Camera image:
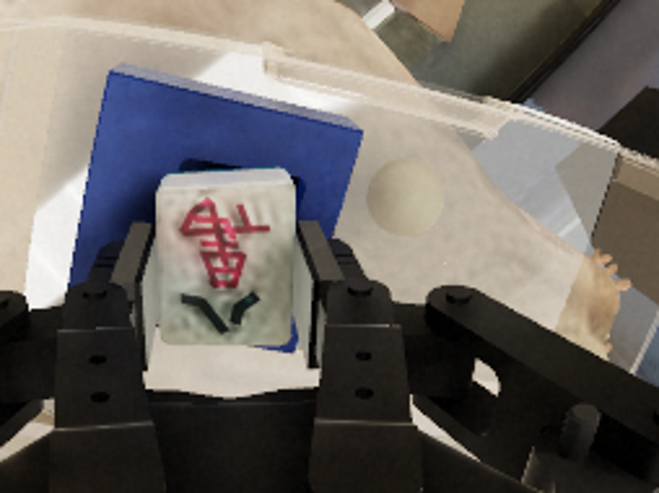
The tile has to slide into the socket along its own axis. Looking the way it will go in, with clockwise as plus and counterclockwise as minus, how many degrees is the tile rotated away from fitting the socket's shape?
-14°
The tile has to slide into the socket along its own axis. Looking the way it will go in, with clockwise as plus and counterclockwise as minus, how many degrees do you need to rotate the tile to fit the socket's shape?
+14°
